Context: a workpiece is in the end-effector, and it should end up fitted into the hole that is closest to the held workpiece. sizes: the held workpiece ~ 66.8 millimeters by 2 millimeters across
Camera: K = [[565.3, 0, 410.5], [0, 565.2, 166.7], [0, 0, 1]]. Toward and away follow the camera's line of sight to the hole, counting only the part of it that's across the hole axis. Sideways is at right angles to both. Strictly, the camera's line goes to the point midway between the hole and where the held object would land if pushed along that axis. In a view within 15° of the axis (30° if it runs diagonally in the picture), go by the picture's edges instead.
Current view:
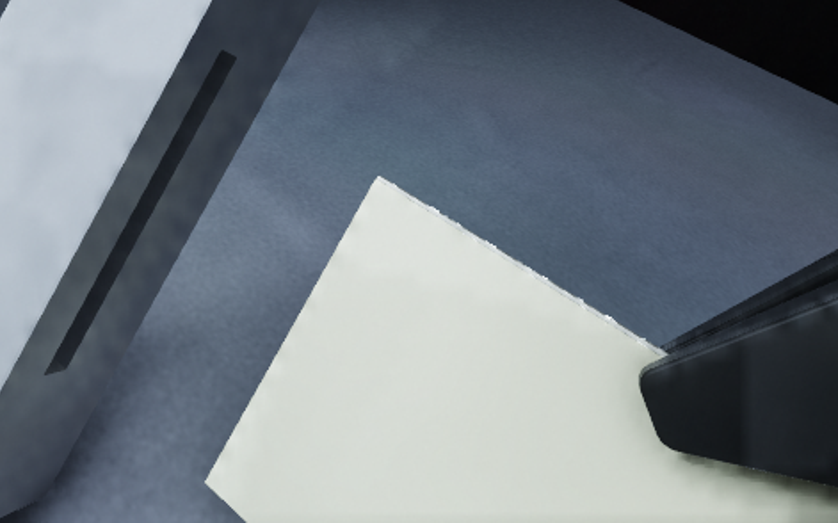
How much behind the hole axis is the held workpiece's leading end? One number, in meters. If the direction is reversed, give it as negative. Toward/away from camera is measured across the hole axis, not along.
0.0112

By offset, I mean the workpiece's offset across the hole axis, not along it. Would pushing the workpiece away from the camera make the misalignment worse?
Yes
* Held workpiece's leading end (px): [291, 329]
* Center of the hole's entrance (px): [140, 216]
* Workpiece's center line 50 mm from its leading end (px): [526, 512]
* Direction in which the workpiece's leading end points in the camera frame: [-0.81, -0.49, 0.32]
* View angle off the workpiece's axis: 71°
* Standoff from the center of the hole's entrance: 0.0337 m
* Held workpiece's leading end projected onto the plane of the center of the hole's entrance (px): [168, 234]
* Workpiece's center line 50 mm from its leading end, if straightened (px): [526, 511]
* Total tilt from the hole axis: 1°
